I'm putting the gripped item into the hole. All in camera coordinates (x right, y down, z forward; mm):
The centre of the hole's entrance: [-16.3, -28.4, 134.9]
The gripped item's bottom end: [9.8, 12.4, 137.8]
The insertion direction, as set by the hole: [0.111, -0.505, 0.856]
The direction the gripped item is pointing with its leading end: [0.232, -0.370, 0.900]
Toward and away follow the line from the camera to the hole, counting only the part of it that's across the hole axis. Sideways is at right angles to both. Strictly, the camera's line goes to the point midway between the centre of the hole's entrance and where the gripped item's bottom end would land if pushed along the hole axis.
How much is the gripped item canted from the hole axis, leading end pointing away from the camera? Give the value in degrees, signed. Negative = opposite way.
6

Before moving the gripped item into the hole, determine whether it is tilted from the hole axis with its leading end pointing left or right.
right

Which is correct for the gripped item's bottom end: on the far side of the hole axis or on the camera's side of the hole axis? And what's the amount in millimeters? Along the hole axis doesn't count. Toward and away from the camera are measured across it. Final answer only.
far side, 28 mm

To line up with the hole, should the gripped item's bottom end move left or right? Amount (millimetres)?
left, 36 mm
